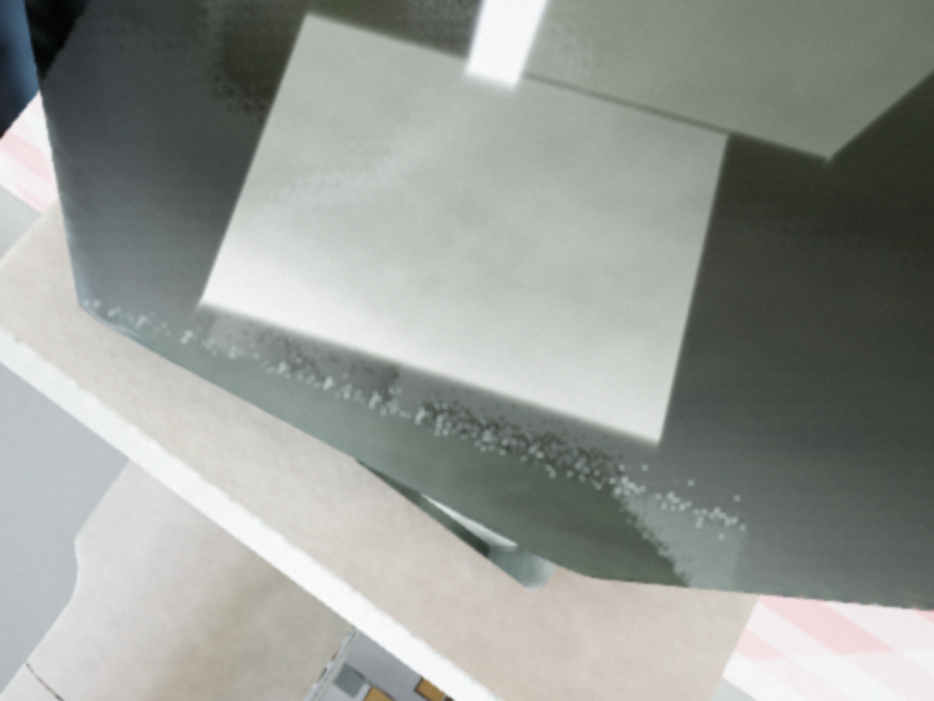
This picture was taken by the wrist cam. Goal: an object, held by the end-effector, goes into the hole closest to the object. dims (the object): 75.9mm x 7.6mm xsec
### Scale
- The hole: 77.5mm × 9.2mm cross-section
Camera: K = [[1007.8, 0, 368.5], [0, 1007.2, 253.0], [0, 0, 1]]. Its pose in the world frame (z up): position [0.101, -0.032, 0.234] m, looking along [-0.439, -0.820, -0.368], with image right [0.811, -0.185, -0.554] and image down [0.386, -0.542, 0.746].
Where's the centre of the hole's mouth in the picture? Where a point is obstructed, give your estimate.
(349, 418)
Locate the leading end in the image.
(347, 424)
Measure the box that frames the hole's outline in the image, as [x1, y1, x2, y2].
[123, 241, 568, 597]
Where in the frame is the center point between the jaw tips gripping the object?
(636, 216)
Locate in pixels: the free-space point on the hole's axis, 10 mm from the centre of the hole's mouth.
(364, 409)
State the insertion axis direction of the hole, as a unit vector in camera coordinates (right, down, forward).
[-0.24, 0.28, 0.93]
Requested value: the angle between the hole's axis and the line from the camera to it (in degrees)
15
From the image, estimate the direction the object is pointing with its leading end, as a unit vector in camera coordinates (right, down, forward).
[-0.22, 0.26, 0.94]
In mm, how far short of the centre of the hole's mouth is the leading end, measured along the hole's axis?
Hard to tell when looking along the axis: roughly 5 to 21 mm. A side view would help.
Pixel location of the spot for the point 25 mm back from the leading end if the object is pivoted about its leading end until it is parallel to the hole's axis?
(397, 395)
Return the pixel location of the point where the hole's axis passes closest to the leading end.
(379, 400)
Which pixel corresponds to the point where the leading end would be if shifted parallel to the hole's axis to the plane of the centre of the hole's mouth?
(321, 440)
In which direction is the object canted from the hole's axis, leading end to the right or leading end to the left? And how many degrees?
1° right
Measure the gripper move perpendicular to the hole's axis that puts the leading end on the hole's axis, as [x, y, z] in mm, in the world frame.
[1.4, -0.8, -5.2]
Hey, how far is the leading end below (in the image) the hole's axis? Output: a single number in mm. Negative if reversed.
3.4
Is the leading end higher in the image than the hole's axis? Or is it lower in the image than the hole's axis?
lower
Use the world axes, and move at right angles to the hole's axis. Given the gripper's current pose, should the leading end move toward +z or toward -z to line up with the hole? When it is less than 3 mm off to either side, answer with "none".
-z
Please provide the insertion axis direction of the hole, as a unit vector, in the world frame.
[-0.49, -0.87, 0.00]
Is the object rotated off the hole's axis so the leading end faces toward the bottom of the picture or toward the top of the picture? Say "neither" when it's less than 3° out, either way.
neither
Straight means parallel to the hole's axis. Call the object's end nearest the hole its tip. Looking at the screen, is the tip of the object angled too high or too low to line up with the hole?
Too high
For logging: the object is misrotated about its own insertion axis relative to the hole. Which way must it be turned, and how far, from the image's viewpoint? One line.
clockwise 9 degrees
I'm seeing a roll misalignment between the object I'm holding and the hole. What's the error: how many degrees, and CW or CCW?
9° CCW
